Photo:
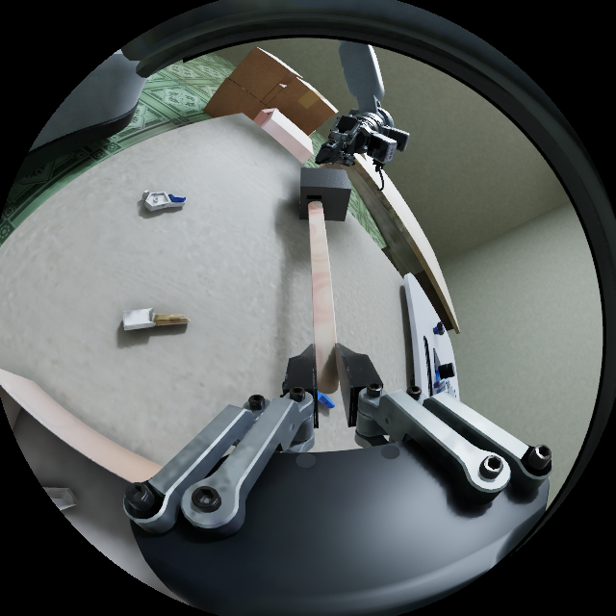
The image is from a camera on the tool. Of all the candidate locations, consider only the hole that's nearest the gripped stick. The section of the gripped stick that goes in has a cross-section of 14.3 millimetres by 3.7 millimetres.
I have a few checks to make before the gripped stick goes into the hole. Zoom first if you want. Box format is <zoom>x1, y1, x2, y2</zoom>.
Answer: <zoom>270, 170, 370, 270</zoom>
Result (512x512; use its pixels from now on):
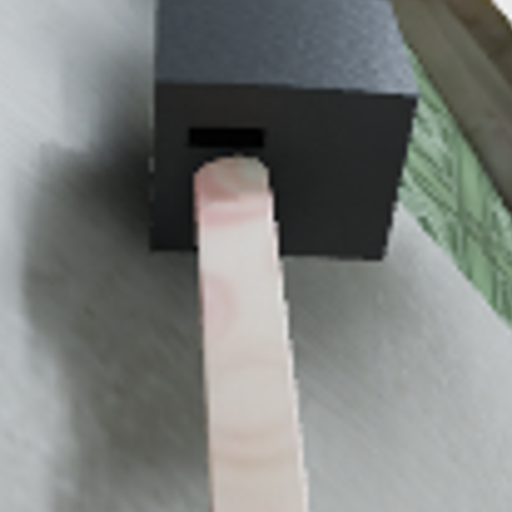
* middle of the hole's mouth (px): (226, 137)
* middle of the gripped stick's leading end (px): (230, 163)
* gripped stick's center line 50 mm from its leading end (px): (243, 320)
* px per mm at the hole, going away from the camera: 3.9
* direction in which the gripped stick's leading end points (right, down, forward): [-0.02, -0.87, 0.49]
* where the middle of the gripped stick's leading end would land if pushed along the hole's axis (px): (229, 144)

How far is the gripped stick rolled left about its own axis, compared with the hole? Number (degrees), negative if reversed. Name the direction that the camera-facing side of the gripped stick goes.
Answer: 11

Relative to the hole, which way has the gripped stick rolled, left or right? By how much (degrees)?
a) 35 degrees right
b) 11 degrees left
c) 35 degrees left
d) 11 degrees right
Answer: b

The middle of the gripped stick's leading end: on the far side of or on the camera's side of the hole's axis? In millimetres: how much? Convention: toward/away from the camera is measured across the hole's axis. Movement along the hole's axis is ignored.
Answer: far side, 1.7 mm

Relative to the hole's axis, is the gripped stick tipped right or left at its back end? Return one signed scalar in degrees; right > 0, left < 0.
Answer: 1

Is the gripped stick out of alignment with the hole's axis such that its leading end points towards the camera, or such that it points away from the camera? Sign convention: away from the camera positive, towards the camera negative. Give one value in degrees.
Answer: 2

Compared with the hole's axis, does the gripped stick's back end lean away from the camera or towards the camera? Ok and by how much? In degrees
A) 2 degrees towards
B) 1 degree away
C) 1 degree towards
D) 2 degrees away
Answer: A

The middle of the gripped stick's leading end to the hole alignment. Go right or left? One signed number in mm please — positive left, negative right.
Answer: 0.5
